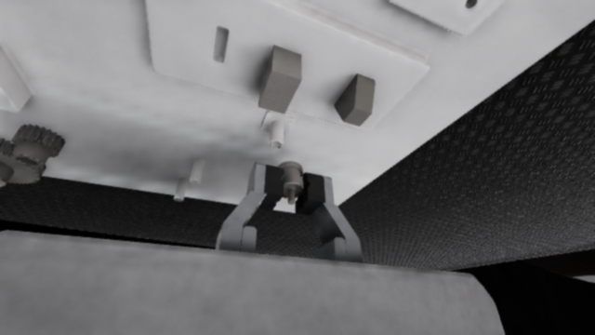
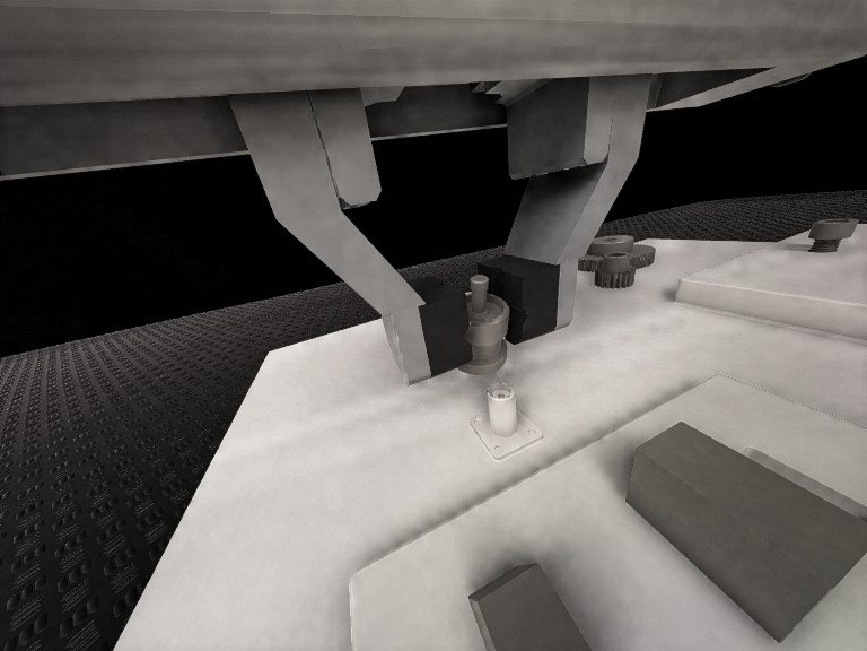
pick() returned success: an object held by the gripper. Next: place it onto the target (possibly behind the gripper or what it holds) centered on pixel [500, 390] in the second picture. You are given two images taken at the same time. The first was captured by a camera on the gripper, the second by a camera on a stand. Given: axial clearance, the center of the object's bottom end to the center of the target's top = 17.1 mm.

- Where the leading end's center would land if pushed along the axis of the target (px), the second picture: [483, 405]
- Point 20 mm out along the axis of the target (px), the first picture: [274, 174]
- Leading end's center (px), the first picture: [289, 170]
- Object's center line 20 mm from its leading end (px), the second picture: [479, 287]
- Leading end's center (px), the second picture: [477, 355]
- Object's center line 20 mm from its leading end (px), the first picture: [291, 199]
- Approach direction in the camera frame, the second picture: [0.18, 0.90, 0.41]

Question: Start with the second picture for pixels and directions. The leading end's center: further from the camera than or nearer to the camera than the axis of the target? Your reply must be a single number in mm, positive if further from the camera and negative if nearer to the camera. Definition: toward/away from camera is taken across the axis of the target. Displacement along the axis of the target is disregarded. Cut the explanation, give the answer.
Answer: -6.1

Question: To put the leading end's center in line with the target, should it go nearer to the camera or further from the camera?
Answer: Further

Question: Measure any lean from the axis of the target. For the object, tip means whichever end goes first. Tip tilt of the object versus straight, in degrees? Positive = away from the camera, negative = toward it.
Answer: +12°
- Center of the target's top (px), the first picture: [276, 144]

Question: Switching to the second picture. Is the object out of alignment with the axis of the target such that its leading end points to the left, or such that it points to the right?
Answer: Left
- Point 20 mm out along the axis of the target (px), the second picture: [495, 332]

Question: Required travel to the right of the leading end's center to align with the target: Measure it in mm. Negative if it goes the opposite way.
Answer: 5.4

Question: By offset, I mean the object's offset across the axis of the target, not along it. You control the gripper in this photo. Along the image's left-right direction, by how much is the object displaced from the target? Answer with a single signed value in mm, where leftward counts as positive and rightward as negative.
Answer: +5.4 mm
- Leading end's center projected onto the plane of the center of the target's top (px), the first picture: [289, 144]

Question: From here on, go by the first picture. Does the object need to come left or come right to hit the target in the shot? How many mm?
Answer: Left, 8.1 mm

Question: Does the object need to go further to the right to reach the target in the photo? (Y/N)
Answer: N

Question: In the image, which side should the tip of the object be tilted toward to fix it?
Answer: Right

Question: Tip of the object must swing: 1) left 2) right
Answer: 2
